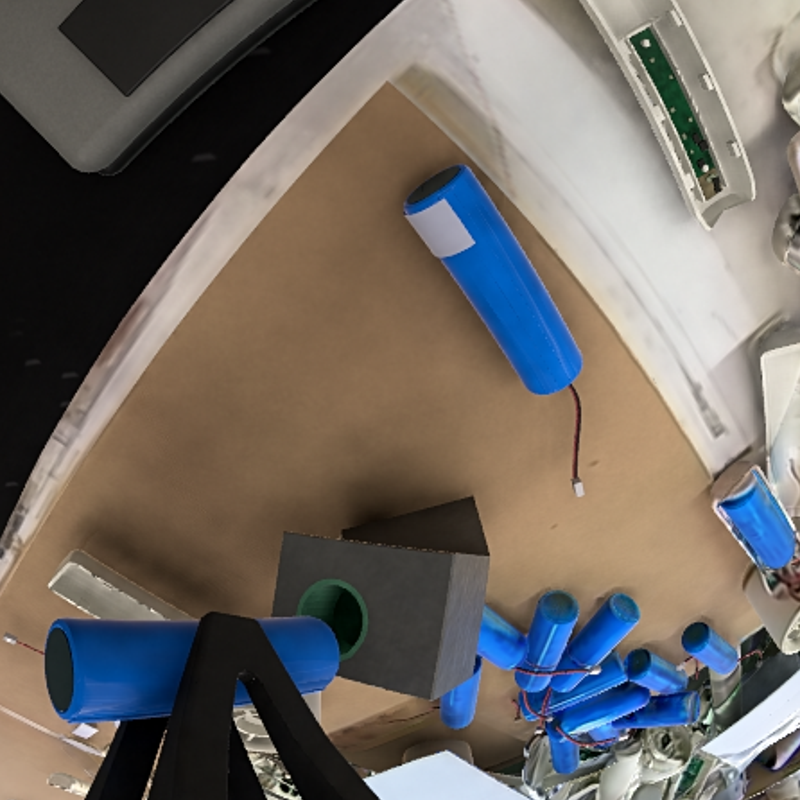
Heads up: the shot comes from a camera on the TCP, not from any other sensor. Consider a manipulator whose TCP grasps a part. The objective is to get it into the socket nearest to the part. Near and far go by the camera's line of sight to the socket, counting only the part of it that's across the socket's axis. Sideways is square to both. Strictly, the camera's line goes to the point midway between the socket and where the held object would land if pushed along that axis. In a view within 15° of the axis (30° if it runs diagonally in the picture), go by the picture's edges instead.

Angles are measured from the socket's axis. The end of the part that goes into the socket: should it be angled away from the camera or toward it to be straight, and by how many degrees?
Away from the camera, 11°

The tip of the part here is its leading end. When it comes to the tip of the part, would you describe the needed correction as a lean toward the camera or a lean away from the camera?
Away

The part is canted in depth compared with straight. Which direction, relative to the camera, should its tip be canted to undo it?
Away from the camera

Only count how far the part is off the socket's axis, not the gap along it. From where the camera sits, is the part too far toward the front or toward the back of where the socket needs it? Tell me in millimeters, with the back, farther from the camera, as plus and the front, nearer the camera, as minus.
-4.9 mm

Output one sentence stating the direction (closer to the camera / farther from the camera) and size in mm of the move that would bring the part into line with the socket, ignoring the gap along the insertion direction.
Move it 4.9 mm farther from the camera.

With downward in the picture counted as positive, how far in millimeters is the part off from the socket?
+9.5 mm

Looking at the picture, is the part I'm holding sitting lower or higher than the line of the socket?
lower

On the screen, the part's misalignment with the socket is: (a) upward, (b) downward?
(b) downward

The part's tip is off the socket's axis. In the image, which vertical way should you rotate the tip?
Up
